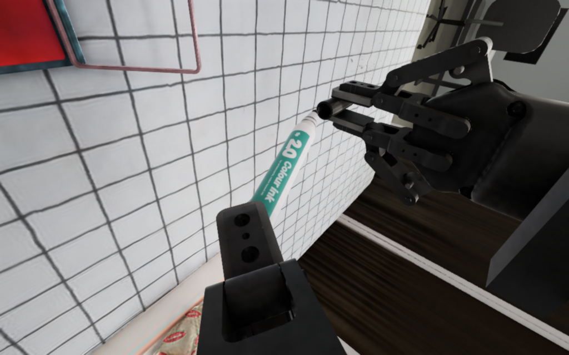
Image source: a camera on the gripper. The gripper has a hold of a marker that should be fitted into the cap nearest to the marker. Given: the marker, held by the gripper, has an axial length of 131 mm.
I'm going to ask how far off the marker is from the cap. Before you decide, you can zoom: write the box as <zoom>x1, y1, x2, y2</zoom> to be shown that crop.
<zoom>260, 60, 360, 160</zoom>
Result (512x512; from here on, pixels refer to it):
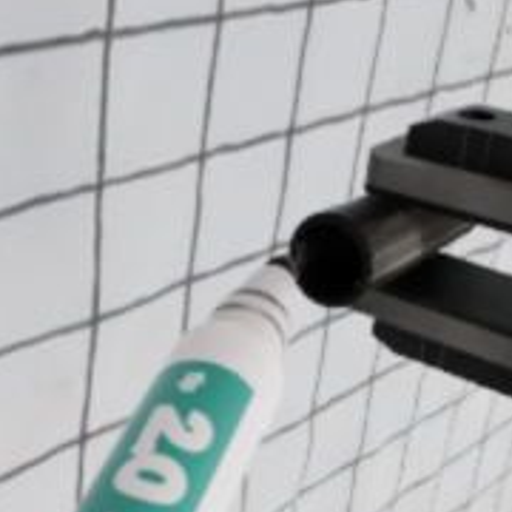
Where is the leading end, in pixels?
[287, 258]
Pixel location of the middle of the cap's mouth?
[327, 262]
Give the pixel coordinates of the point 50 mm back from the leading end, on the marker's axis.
[183, 454]
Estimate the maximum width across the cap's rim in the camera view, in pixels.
79 px
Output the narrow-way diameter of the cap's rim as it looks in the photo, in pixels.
65 px
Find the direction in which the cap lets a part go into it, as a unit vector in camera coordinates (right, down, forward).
[0.63, -0.43, 0.65]
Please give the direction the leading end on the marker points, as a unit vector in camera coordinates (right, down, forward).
[0.34, -0.67, 0.66]
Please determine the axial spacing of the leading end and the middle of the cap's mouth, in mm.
19.4 mm
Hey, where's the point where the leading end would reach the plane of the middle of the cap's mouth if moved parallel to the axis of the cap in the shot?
[353, 226]
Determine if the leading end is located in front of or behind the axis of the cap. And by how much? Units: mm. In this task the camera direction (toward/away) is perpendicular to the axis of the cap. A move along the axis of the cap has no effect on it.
in front, 7.2 mm
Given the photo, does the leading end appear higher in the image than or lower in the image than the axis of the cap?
higher
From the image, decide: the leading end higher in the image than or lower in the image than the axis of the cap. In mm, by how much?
higher, 3.3 mm
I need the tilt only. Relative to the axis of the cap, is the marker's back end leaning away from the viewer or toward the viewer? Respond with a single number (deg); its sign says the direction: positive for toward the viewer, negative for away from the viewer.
9
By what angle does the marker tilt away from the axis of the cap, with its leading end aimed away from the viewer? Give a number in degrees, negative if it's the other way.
9
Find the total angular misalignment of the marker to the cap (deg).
21 deg
